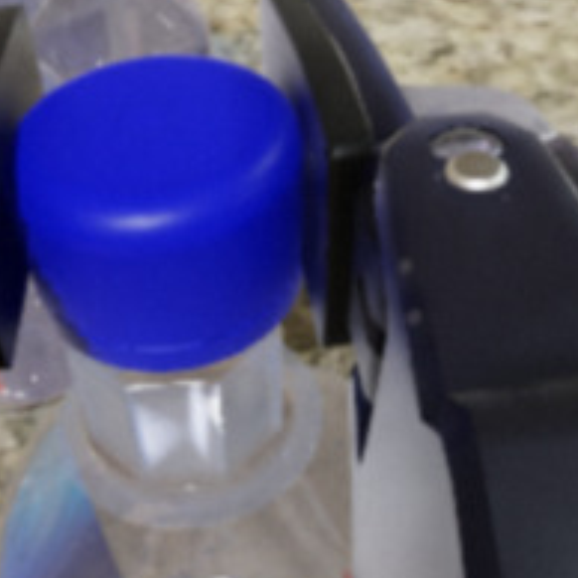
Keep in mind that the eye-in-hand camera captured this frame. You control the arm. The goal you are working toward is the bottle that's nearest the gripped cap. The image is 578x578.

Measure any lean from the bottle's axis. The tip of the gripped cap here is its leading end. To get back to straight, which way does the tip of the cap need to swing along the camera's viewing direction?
Toward the camera
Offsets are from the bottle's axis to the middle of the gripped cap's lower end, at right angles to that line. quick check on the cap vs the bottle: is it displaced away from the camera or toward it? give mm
away from the camera, 5 mm
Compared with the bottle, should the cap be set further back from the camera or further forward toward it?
Further forward
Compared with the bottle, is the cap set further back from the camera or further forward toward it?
Further back
